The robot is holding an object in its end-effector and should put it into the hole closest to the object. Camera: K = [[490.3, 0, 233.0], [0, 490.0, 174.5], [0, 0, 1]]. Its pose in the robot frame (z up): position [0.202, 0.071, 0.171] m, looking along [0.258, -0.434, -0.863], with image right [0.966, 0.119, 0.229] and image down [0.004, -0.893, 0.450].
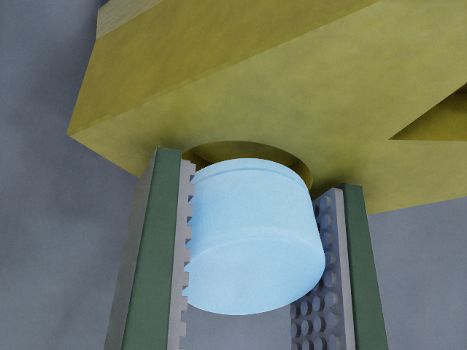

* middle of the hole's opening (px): [242, 178]
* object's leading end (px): [239, 207]
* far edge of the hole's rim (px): [239, 208]
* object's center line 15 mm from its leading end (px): [247, 263]
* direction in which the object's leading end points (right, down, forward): [-0.10, -0.72, 0.69]
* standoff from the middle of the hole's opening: 0.74 cm
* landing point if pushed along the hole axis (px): [242, 178]

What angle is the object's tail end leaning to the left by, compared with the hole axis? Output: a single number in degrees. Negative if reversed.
-10.8

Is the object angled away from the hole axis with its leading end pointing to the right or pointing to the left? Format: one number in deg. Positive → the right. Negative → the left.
-10.8

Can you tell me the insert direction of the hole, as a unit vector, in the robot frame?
[0.22, 0.58, -0.79]

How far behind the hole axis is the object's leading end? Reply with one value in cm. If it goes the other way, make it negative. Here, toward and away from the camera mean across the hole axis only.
0.00

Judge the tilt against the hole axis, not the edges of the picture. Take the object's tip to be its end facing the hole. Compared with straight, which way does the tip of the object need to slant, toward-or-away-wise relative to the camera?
Toward the camera

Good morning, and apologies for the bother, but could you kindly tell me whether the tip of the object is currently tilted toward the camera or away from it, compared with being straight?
Away

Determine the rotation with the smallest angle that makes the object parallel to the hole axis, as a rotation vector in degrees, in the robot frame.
[17, -8, -2]

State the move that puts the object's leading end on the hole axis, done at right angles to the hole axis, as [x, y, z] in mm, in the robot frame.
[0.0, 0.0, 0.0]
